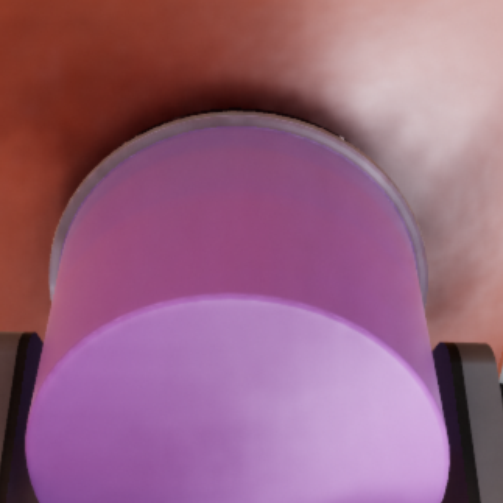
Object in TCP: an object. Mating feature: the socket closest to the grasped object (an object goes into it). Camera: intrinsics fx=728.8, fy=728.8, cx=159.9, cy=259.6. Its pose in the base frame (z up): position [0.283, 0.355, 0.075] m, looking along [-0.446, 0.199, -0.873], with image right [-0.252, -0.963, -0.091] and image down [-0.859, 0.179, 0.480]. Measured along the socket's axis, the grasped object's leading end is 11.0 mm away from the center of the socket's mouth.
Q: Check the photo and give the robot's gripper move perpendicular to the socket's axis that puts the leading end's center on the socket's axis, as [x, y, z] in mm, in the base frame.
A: [-4.2, 1.0, 0.0]

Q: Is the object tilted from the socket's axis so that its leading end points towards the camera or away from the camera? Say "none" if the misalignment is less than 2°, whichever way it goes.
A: none

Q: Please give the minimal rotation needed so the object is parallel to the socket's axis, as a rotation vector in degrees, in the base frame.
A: [0, -1, 0]

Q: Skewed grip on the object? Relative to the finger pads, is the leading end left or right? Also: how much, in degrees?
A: 1° right

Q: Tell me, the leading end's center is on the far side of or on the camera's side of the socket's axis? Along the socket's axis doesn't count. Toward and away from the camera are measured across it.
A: camera's side

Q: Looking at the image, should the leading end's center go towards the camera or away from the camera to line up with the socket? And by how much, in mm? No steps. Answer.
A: 4.3 mm away

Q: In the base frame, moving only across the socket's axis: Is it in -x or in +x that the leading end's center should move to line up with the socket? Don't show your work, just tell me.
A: -x

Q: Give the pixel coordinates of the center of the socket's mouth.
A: [233, 281]

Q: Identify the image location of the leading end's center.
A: [233, 289]

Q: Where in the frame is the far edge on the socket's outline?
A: [232, 418]

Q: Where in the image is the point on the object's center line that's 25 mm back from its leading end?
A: [232, 361]

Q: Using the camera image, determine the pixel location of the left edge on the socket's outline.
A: [59, 279]

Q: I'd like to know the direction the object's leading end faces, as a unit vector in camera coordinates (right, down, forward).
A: [0.10, -0.47, 0.88]

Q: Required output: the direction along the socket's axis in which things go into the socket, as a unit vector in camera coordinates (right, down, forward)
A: [0.09, -0.48, 0.87]

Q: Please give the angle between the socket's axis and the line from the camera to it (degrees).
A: 30

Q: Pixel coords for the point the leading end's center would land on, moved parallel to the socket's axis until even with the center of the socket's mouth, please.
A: [233, 264]

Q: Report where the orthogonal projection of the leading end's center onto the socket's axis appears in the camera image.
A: [232, 307]
